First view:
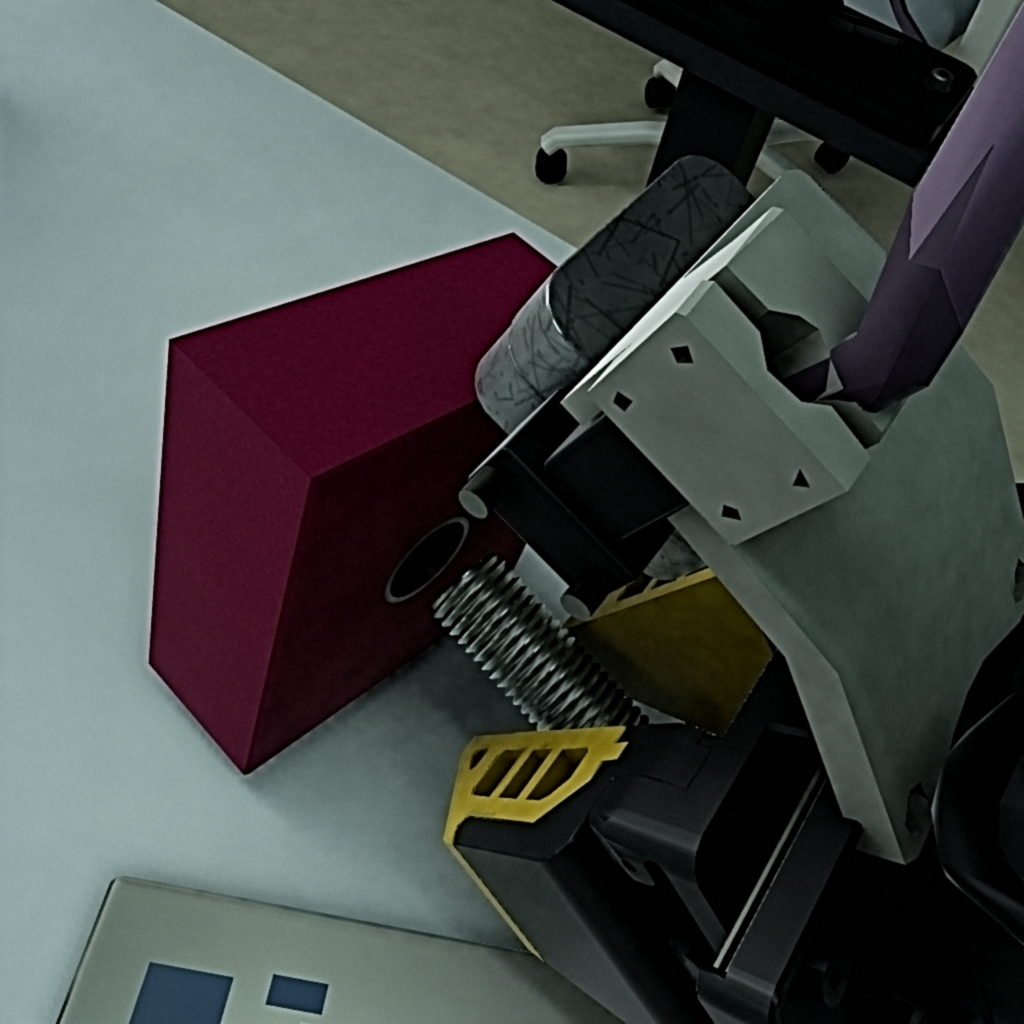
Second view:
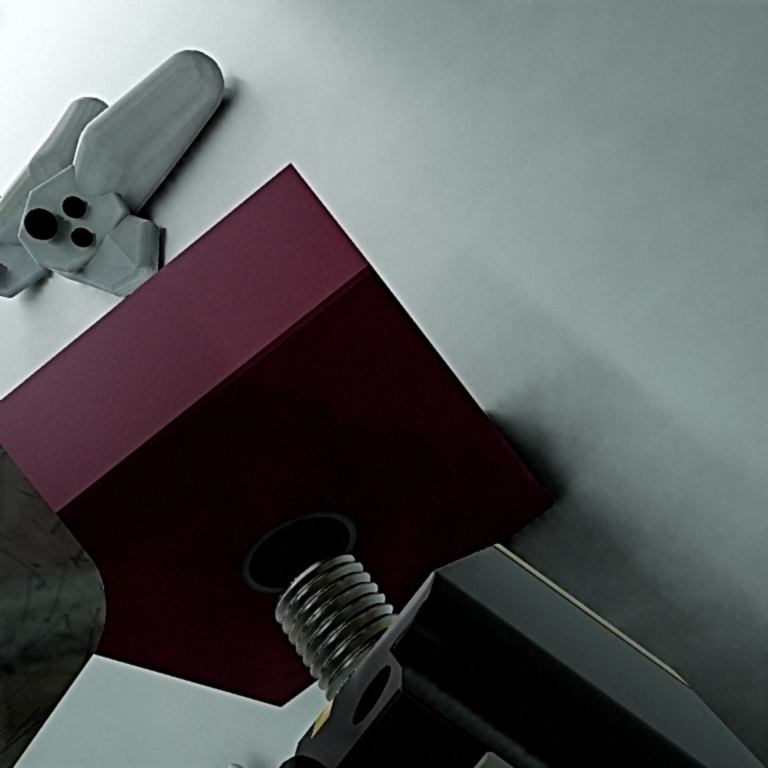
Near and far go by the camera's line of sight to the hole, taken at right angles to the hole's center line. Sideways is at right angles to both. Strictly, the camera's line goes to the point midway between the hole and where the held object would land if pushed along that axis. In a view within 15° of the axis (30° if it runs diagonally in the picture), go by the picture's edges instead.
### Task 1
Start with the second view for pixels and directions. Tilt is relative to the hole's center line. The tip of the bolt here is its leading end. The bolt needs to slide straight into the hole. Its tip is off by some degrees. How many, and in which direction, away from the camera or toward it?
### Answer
10.5 degrees, toward the camera.
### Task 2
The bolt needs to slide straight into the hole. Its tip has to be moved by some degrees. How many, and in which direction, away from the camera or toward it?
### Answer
10.5 degrees, away from the camera.
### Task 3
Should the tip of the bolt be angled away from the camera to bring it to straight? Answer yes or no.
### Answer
yes
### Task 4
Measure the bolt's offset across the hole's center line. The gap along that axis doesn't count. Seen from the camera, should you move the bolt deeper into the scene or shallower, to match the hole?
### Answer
Deeper
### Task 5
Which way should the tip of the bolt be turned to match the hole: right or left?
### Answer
Right
